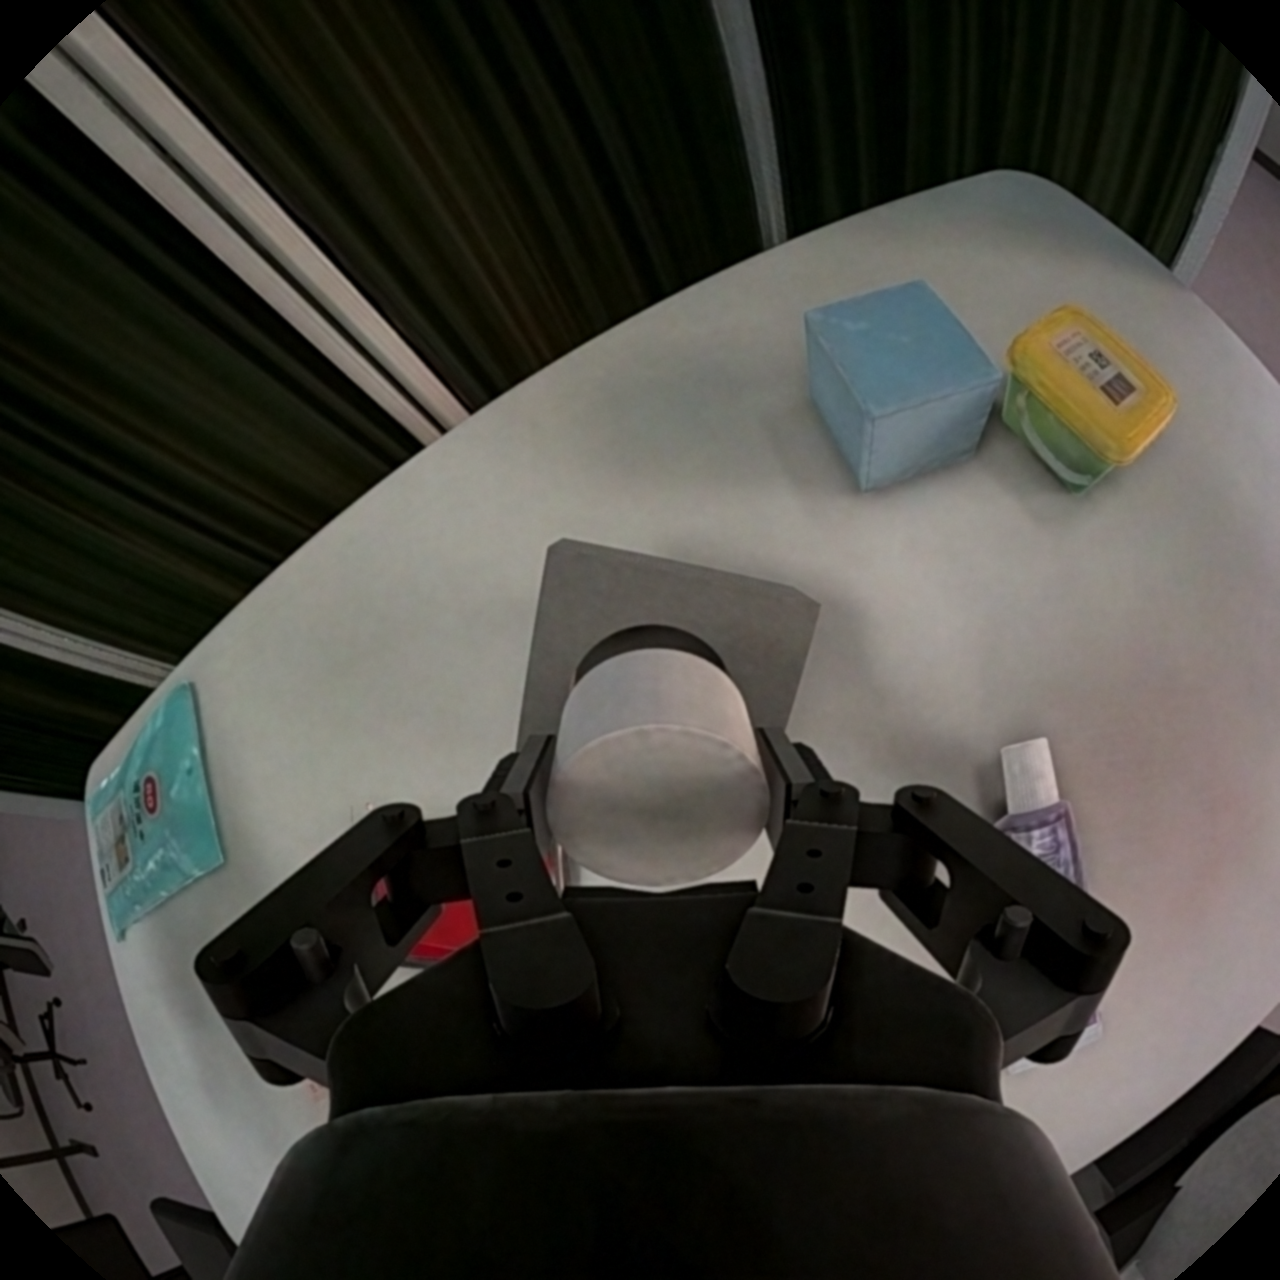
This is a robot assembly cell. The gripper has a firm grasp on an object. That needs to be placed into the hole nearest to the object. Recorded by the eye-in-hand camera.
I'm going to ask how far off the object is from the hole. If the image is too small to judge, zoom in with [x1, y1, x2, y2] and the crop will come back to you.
[470, 510, 830, 870]
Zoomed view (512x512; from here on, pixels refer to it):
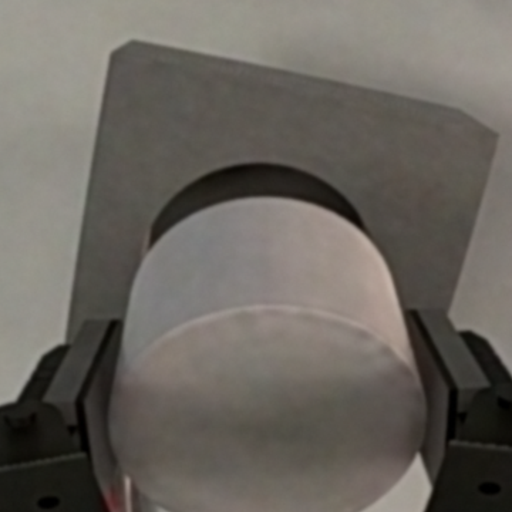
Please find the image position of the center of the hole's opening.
(258, 279)
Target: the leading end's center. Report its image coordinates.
(262, 311)
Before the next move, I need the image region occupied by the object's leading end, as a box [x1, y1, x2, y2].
[130, 194, 393, 409]
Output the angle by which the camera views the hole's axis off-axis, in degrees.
21°
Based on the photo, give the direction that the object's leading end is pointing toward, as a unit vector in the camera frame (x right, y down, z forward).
[0.00, -0.45, 0.90]
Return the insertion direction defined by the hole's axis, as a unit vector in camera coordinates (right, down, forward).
[0.00, -0.25, 0.97]
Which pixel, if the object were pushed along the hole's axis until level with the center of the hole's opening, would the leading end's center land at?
(259, 255)
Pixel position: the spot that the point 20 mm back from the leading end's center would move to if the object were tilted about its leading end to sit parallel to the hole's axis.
(265, 355)
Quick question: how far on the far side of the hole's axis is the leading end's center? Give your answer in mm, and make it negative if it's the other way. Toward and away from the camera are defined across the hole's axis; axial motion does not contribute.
-6
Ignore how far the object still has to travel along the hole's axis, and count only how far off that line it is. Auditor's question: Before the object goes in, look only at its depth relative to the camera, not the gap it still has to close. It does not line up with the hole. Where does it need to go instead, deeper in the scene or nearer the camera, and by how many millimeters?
Deeper in the scene, 6 mm
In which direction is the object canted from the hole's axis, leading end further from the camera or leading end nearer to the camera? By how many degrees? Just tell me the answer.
Nearer, 12°
